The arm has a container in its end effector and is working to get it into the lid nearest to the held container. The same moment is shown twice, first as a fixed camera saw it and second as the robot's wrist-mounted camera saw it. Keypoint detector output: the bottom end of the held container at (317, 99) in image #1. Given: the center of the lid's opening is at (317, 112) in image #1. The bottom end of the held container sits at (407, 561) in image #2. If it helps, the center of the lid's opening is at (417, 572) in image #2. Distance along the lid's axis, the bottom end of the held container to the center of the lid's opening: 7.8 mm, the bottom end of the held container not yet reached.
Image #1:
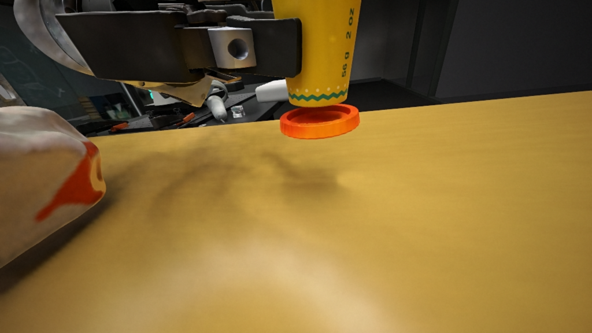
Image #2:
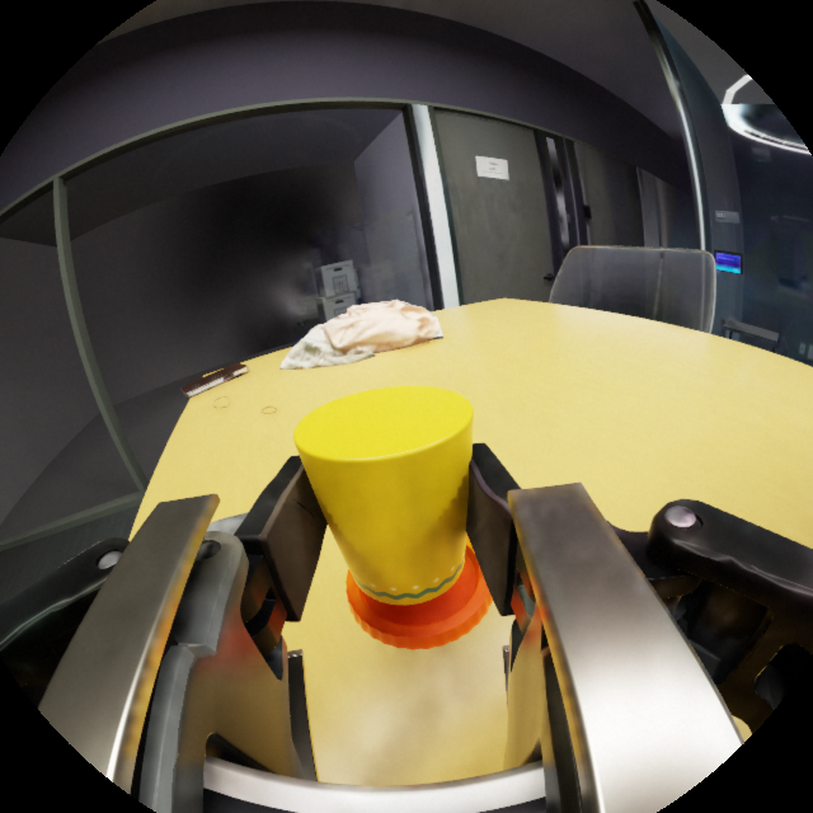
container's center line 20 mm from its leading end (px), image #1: (316, 61)
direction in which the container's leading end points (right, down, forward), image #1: [0.08, 0.83, 0.56]
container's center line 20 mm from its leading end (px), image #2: (398, 512)
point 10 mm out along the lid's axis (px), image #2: (413, 554)
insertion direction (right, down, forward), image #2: [0.15, 0.90, 0.41]
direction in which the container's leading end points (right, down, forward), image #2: [0.12, 0.93, 0.35]
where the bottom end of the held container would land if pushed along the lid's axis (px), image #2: (411, 575)
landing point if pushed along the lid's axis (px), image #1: (318, 111)

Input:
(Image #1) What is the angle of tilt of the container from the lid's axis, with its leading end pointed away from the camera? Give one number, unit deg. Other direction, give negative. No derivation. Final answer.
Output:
3

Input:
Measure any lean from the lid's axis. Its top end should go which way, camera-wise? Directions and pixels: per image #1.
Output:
Away from the camera.

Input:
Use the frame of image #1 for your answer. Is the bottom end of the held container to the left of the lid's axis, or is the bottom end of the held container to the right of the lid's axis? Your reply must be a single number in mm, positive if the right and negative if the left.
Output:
0.3

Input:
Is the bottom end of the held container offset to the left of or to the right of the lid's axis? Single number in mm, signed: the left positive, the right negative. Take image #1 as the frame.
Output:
-0.3

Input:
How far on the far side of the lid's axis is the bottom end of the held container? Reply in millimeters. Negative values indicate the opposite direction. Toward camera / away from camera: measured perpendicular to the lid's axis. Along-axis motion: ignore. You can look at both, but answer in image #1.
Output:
2.2

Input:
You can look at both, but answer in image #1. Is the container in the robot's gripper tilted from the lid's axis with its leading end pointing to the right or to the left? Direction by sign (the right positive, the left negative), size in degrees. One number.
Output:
-3

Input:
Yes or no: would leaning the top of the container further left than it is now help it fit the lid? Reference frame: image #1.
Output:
yes
